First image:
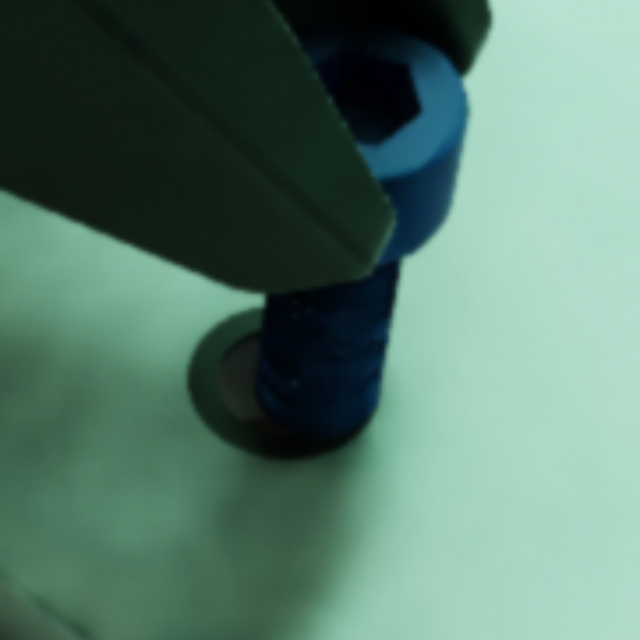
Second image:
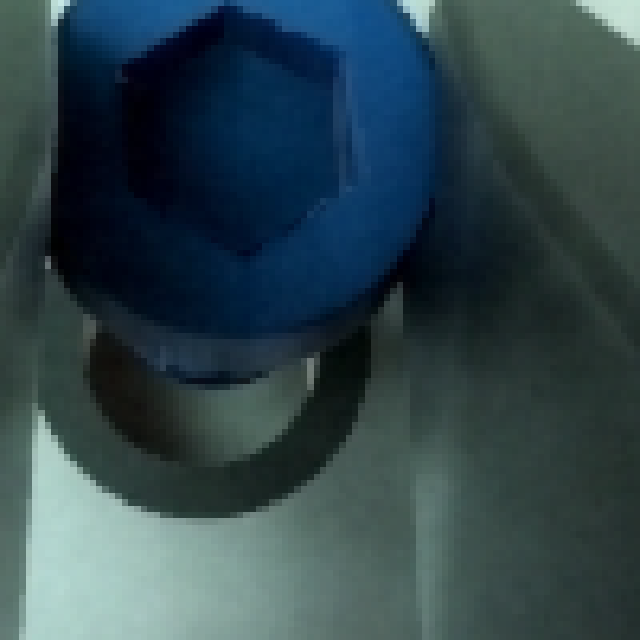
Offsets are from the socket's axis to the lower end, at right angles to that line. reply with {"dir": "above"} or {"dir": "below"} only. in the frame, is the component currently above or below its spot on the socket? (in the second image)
{"dir": "above"}
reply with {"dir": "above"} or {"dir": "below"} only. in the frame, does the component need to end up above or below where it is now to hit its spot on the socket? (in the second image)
{"dir": "below"}
